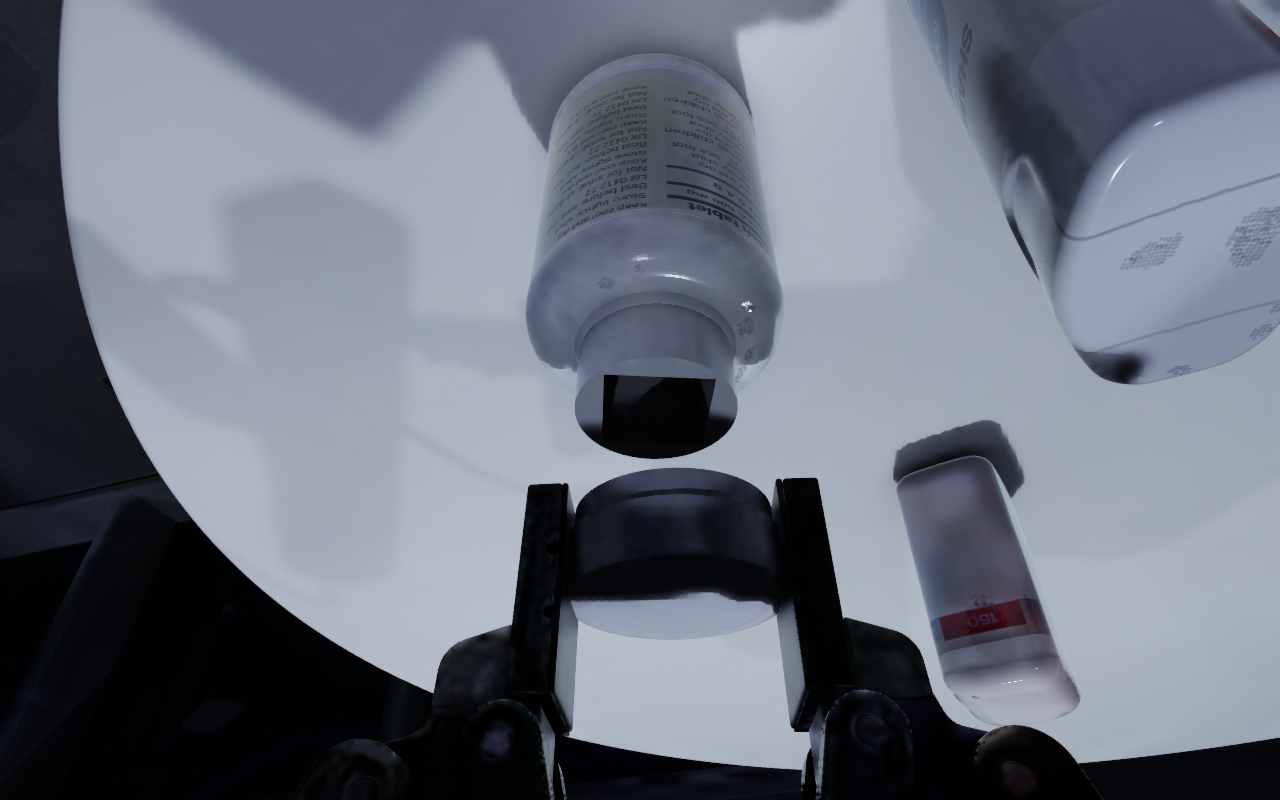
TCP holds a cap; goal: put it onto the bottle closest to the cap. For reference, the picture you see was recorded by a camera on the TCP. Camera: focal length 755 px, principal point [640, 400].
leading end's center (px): [673, 518]
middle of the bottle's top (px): [656, 412]
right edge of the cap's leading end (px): [770, 515]
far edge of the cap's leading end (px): [673, 558]
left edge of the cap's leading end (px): [575, 520]
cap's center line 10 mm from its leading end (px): [674, 568]
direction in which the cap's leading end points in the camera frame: [-0.01, -0.81, 0.59]
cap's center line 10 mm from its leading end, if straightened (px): [674, 566]
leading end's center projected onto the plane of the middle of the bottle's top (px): [670, 432]

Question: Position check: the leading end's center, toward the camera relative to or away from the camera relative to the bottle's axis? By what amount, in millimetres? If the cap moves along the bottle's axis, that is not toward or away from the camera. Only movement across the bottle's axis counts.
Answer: away, 6.8 mm

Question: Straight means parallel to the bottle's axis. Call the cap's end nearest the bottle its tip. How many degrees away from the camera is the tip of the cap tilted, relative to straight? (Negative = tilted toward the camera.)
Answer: -3.4°

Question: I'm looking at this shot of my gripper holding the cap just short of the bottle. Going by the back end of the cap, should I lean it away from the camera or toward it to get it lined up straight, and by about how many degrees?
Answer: Toward the camera, 3.4°
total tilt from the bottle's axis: 3.5 degrees
